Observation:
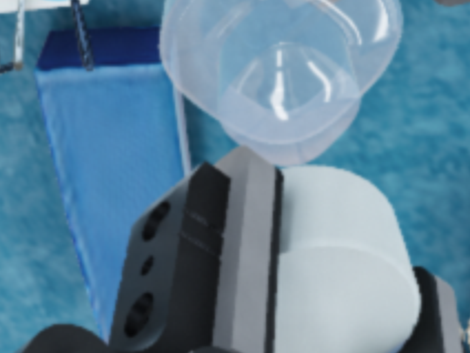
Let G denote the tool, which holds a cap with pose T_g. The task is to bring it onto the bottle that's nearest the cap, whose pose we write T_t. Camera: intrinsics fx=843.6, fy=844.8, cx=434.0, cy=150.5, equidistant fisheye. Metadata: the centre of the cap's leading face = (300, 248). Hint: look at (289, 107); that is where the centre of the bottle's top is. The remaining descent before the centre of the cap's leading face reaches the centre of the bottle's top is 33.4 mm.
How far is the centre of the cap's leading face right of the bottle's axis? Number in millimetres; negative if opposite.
-1.8

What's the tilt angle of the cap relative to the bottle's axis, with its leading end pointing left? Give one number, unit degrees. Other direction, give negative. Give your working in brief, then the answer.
Leading end at (300, 248)
10 mm back along its center line: (308, 288)
If it were straight, that would be at (307, 288)
The difference has a component of 0.9 px right
At about 6.19 px/mm, that's 0.9 / 6.19 = 0.1 mm
Its tail end leans asin(0.1 / 10) = 1° that way, so its leading end points left
=> 1

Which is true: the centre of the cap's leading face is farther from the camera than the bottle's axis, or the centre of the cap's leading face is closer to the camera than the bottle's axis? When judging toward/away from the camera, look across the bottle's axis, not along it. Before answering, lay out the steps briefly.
Leading end at (300, 248), bottle at (289, 107)
Gap along the axis ≈ 33.4 mm
Pushed straight on, it lands at (285, 140)
Its miss has a component of 31.8 px farther from the camera
Scale that way ≈ 4.25 px/mm
Offset = 31.8 / 4.25 = 7.5 mm
=> Farther
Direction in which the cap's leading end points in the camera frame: [-0.24, -0.57, 0.79]
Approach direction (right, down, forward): [-0.22, -0.56, 0.80]
